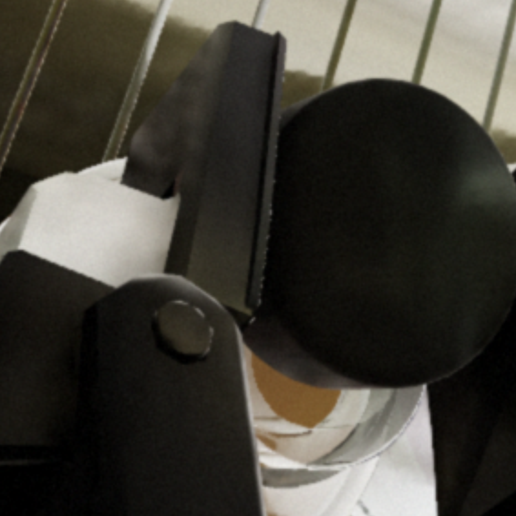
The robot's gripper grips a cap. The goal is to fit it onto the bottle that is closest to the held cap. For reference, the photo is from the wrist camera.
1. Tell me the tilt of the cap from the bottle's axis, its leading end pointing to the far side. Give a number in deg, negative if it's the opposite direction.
-3
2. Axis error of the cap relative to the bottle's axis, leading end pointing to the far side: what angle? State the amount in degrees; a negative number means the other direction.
-3
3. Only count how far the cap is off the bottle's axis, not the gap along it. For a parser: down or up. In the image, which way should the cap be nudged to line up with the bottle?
down
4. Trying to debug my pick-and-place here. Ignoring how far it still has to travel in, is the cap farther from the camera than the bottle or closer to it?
Closer
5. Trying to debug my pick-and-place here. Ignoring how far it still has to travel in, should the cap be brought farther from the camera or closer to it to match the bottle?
Farther
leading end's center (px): (342, 241)
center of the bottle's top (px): (335, 354)
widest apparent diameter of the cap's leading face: 292 px
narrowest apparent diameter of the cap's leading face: 258 px
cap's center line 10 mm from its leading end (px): (388, 231)
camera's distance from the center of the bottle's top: 14.1 cm
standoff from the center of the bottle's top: 10 mm
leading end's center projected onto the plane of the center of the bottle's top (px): (306, 251)
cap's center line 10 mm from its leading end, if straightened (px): (383, 228)
